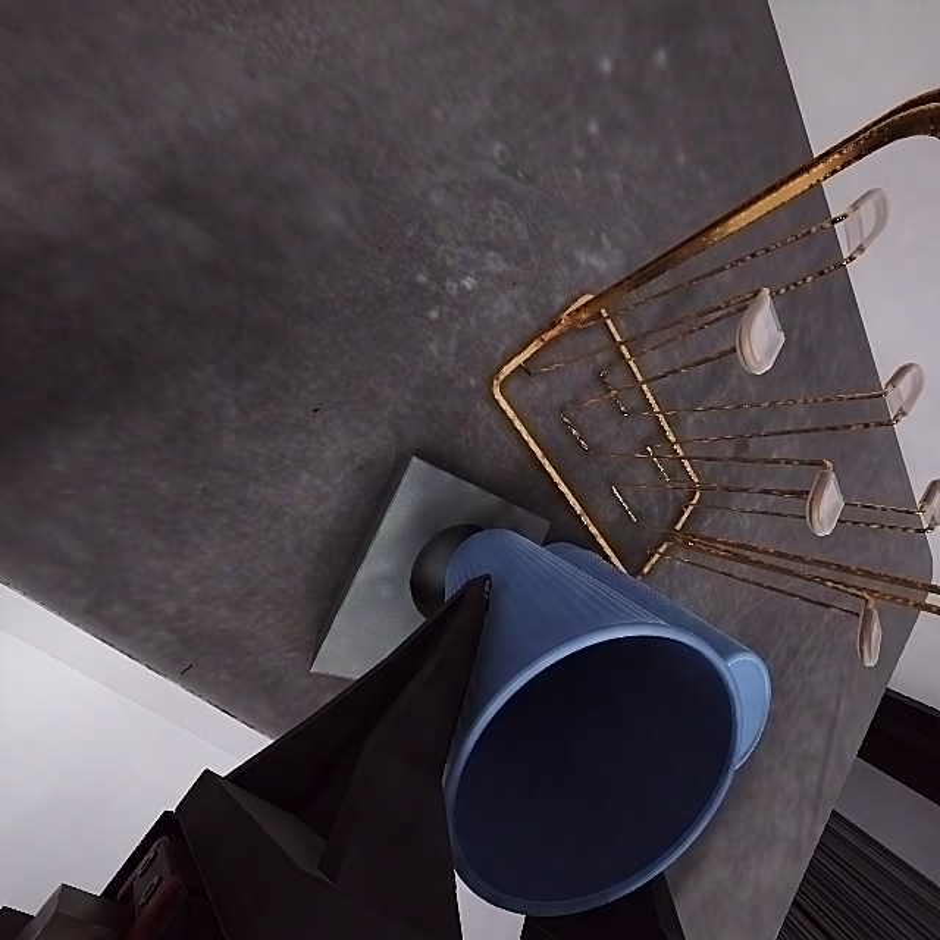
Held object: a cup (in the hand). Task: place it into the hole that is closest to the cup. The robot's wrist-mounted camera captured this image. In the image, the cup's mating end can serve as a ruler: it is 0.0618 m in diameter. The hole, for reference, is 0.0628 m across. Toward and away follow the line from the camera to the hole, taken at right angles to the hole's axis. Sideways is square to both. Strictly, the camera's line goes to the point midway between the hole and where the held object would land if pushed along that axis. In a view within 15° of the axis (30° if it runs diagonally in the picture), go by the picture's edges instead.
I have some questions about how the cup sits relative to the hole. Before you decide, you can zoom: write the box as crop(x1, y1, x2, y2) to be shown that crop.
crop(420, 410, 830, 820)
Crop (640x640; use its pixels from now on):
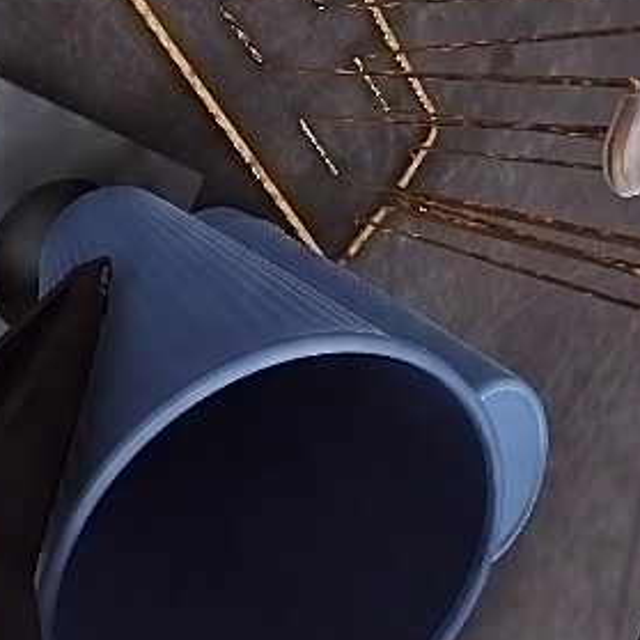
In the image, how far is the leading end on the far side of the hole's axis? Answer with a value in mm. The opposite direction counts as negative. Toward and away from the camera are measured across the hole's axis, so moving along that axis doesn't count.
9.7
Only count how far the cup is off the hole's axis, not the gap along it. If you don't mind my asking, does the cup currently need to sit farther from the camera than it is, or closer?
closer
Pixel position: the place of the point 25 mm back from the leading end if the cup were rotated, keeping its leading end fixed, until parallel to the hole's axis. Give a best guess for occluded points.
x=146, y=283
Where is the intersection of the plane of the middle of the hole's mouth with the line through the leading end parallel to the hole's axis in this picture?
x=104, y=248
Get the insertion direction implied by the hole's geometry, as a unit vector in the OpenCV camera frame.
[-0.37, -0.05, 0.93]
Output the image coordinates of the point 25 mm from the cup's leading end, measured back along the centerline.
x=134, y=292
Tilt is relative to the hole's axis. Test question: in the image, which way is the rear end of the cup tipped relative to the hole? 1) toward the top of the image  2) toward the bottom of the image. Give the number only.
2
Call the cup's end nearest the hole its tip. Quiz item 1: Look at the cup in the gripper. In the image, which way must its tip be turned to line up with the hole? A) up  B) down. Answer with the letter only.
B
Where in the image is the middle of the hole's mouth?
x=66, y=259
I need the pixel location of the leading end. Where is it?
x=113, y=255
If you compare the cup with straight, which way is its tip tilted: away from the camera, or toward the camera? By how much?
Away from the camera, 3 degrees
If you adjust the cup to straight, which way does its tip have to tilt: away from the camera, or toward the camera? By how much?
Toward the camera, 3 degrees
